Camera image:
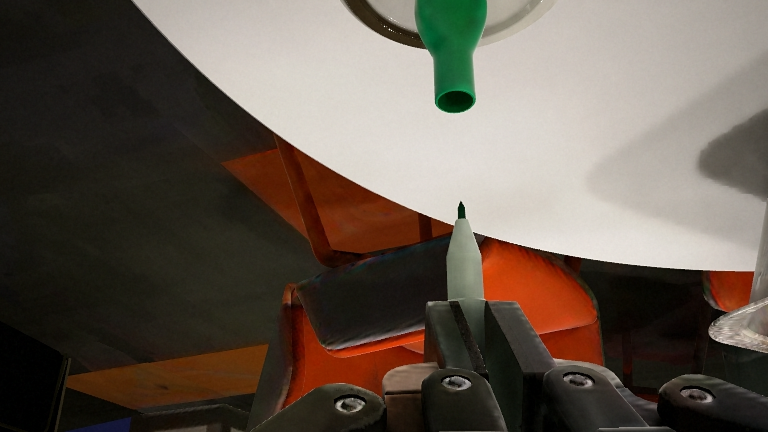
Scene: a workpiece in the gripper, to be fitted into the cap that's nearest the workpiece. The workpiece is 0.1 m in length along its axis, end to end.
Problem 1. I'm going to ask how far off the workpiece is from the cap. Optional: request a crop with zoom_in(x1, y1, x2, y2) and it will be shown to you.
zoom_in(270, 10, 600, 340)
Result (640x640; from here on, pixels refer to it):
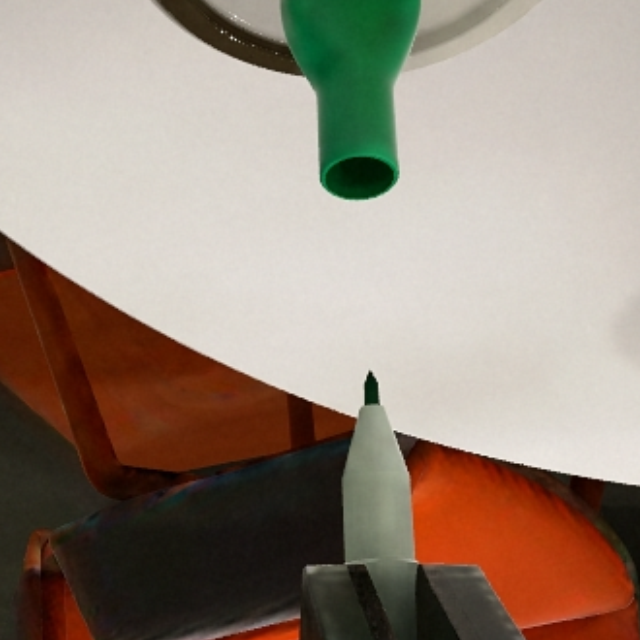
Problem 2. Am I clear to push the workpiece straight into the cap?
No. Tilt the workpiece's rear end 14.3° to the near side, pivoting on its leading end. Then push it straight in.
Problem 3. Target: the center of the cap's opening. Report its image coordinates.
[359, 178]
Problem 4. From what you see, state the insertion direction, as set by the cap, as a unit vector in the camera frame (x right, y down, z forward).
[0.00, -0.88, 0.48]
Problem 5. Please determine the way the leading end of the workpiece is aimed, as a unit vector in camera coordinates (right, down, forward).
[-0.02, -0.97, 0.25]
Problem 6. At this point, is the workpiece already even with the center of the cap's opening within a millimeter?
No
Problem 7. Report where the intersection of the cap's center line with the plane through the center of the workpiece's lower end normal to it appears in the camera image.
[369, 368]
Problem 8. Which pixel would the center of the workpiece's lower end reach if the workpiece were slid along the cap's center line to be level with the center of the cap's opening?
[360, 177]
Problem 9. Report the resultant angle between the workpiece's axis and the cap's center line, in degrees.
14.3°
